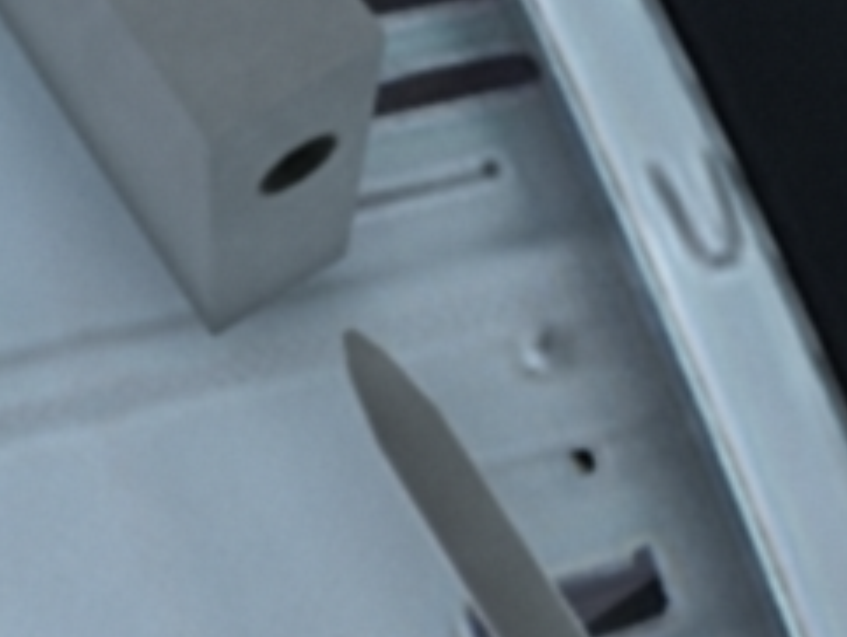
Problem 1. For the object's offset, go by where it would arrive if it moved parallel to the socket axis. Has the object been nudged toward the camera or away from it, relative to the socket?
Toward it
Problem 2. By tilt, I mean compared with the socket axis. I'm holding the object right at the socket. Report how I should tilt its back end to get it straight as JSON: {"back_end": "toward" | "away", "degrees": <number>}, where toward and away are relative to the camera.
{"back_end": "away", "degrees": 10}
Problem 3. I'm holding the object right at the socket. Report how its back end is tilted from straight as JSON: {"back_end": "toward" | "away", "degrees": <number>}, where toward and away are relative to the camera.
{"back_end": "toward", "degrees": 10}
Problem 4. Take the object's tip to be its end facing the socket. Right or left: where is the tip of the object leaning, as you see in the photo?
right
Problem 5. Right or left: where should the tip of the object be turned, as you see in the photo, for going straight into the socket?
left
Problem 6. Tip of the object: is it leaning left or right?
Right.
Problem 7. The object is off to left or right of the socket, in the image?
Left
